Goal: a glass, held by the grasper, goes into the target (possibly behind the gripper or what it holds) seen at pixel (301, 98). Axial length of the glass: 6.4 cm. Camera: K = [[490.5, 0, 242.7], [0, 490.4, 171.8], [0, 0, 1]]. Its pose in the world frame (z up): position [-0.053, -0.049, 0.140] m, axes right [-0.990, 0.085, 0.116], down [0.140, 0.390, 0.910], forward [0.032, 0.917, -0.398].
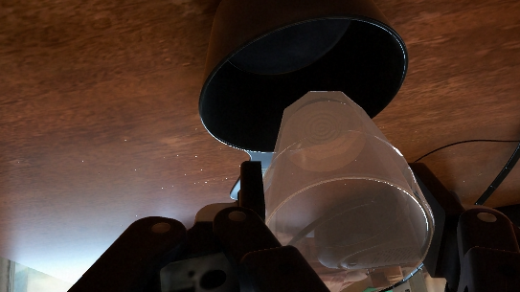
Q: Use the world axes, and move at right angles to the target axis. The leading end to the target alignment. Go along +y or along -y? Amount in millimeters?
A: -y, 3 mm

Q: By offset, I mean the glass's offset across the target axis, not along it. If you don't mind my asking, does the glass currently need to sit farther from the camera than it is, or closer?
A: closer

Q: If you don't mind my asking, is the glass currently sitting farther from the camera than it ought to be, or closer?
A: farther

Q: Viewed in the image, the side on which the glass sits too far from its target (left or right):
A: Right

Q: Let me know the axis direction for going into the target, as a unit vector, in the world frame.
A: [0.00, 0.00, -1.00]

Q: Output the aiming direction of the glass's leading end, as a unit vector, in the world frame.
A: [-0.07, 0.50, -0.87]

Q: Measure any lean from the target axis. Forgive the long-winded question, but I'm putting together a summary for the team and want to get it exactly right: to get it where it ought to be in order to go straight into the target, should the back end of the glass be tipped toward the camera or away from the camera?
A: Away

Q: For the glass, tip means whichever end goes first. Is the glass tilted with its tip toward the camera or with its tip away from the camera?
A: It's tilted 30° with its tip away from the camera.

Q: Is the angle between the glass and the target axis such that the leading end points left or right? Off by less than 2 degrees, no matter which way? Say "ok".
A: ok

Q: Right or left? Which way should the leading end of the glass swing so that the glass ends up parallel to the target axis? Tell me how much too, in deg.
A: 0 degrees

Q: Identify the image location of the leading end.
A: (321, 126)

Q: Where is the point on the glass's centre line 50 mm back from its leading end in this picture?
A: (339, 211)

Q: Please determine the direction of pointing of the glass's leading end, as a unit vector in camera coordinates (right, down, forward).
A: [0.02, -0.60, 0.80]

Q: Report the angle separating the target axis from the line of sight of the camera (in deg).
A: 59 degrees

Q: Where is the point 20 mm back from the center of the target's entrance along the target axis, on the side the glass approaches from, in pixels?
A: (310, 143)

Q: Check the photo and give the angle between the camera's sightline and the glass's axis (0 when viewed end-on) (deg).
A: 33 degrees

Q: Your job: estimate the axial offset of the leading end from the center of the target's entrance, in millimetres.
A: 12 mm

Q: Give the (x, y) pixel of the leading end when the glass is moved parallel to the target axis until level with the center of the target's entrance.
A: (316, 100)

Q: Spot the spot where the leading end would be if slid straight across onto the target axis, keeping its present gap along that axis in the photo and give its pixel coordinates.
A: (306, 124)

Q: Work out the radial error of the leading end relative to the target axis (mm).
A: 7 mm
